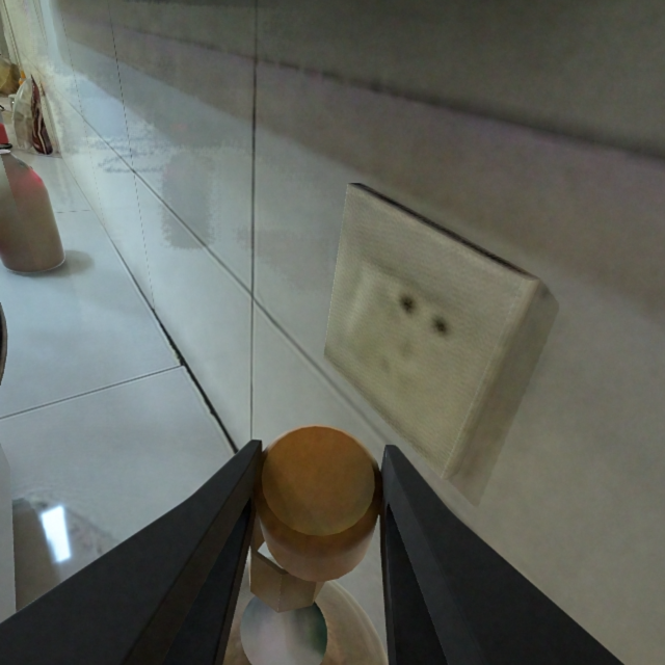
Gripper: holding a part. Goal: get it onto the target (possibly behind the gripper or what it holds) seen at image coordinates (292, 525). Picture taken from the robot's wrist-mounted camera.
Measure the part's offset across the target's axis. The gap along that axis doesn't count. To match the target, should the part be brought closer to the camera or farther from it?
Closer
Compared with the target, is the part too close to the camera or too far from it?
Too far
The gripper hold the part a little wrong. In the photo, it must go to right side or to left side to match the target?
Left side
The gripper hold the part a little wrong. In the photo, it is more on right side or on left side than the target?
Right side
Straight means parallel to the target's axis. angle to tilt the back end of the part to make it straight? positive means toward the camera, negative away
-11°
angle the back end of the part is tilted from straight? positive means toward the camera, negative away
+11°
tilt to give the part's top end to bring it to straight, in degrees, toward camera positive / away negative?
-11°
